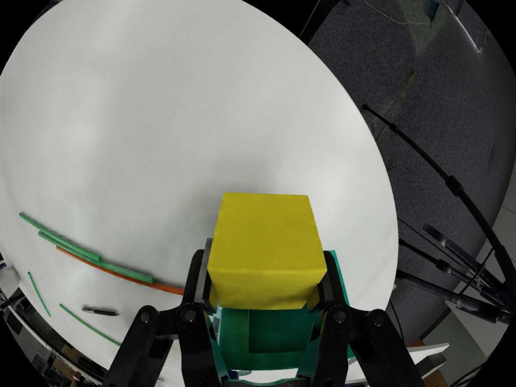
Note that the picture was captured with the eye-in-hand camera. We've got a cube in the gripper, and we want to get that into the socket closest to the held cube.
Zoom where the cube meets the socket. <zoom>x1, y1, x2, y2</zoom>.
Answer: <zoom>130, 140, 370, 380</zoom>
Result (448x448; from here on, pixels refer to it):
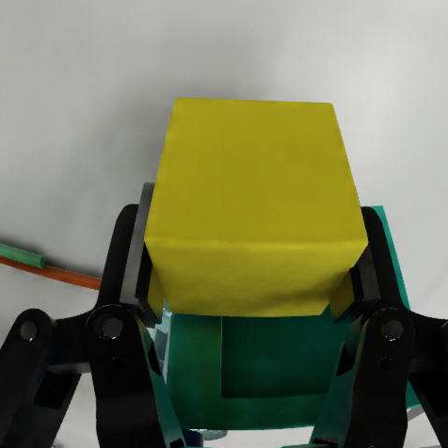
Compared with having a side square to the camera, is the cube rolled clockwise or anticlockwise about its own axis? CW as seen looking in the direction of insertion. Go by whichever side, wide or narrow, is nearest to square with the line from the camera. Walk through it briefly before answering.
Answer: Across its leading end, its midline runs from (177, 248) to (314, 251)
Square to the camera, that would run from (178, 243) to (315, 257)
So it's rolled about 5° anticlockwise
So: anticlockwise
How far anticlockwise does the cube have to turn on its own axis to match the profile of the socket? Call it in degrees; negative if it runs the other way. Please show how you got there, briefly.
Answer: Across its leading end, its midline runs from (177, 248) to (314, 251)
Matched to the socket, that would run from (177, 249) to (314, 250)
So it's rolled about 1° clockwise
So: 1
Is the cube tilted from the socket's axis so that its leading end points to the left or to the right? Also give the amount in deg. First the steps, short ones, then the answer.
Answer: Leading end at (246, 251)
30 mm back along its center line: (251, 204)
If it were straight, that would be at (252, 205)
The difference has a component of 0.8 px to the left
At about 3.41 px/mm, that's 0.8 / 3.41 = 0.2 mm
Its back end leans asin(0.2 / 30) = 0° that way
So: 0°
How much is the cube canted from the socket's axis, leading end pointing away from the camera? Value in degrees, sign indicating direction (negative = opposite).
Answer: -1
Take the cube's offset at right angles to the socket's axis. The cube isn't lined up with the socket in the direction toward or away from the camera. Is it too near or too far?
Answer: Too far
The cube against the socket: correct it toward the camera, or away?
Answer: toward the camera
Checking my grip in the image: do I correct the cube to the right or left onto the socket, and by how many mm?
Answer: Right, 24.1 mm
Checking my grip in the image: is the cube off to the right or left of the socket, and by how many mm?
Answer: Left, 24.1 mm
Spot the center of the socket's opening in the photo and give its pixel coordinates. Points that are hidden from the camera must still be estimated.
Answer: (297, 322)
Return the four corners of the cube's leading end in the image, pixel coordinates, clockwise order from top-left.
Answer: (184, 193), (307, 197), (321, 316), (169, 313)
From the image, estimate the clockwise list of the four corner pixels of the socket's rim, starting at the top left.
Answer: (222, 257), (356, 253), (379, 384), (220, 397)
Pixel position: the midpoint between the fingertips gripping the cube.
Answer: (251, 194)
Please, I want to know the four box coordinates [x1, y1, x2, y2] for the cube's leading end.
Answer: [169, 193, 321, 316]
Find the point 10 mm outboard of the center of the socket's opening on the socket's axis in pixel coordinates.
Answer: (303, 314)
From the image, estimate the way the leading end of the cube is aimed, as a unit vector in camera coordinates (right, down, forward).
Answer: [-0.03, 0.79, 0.62]
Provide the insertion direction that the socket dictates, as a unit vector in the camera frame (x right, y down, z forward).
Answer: [-0.04, 0.78, 0.63]
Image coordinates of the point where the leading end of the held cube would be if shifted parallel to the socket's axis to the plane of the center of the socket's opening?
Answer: (246, 255)
